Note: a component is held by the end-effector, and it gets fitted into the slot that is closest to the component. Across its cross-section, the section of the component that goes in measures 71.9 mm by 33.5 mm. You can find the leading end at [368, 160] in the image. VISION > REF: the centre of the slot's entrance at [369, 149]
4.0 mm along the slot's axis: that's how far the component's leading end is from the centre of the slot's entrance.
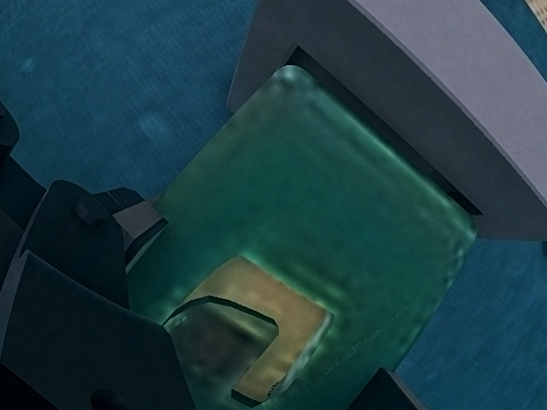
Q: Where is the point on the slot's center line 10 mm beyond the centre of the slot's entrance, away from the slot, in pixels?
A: [352, 174]

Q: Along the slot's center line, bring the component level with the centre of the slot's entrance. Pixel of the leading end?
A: [375, 149]

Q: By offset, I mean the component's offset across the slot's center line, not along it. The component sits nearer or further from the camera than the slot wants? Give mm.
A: Nearer, 2 mm.

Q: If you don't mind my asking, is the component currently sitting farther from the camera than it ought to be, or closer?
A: closer

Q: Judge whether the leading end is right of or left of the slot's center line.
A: Right

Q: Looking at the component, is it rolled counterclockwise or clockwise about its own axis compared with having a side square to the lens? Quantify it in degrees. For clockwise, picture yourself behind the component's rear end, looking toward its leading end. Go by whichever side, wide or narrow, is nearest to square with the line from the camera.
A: 19° clockwise

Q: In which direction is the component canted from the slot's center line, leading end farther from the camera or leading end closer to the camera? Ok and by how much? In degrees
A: 0°

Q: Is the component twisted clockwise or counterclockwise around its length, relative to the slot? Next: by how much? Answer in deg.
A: 1° counterclockwise
